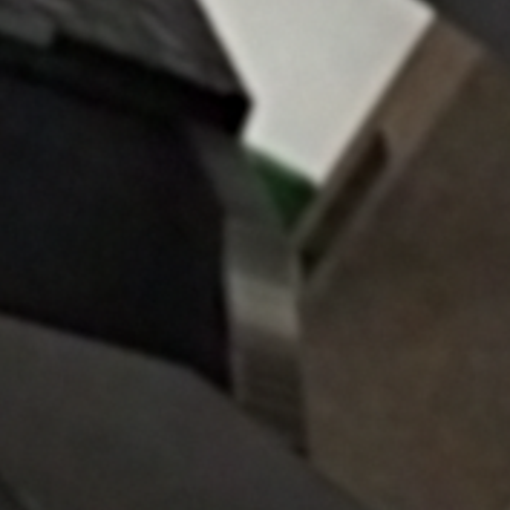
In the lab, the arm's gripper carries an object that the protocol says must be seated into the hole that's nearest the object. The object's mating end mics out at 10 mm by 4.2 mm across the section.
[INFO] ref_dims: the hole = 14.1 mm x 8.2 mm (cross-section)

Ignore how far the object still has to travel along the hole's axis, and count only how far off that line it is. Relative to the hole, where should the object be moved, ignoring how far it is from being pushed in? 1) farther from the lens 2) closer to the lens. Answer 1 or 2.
2
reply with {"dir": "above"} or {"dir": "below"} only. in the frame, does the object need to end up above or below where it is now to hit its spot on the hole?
{"dir": "above"}
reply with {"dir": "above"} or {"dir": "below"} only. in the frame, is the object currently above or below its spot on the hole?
{"dir": "below"}
